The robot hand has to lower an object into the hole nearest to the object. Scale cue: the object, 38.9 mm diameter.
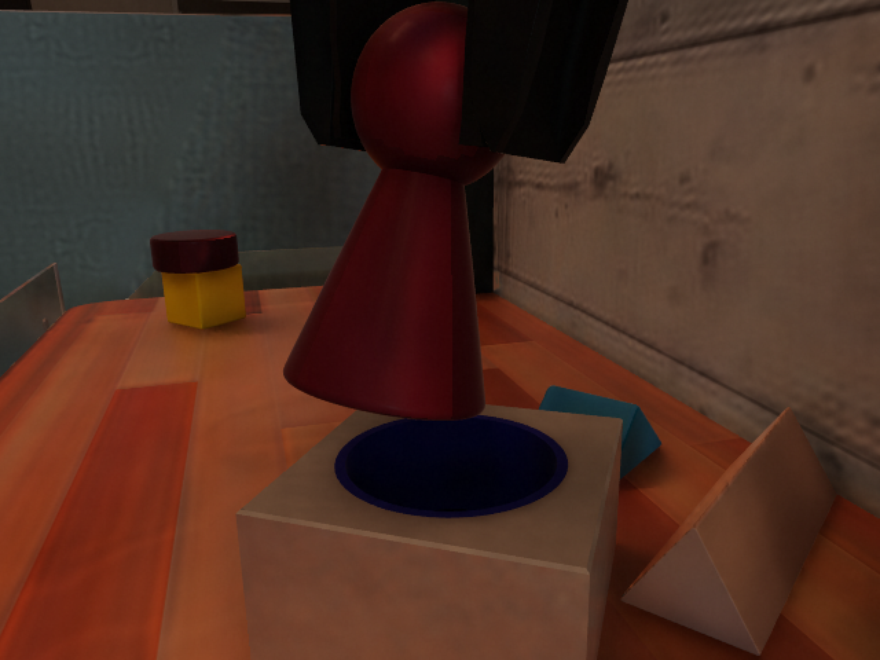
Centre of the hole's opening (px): (450, 457)
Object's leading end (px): (384, 392)
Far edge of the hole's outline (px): (445, 417)
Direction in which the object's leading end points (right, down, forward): [-0.19, 0.98, 0.11]
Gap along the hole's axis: 14.2 mm
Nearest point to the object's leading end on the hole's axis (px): (449, 390)
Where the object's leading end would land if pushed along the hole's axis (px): (387, 460)
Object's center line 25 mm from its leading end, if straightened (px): (379, 263)
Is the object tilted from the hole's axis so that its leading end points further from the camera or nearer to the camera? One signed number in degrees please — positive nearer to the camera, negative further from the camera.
9
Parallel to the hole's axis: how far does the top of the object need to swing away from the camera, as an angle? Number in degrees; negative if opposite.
-9
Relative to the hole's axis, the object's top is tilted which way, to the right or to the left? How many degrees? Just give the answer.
12° right
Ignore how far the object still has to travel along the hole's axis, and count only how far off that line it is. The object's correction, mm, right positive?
12.6 mm
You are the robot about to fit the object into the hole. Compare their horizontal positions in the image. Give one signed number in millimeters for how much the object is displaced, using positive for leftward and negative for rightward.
+12.6 mm
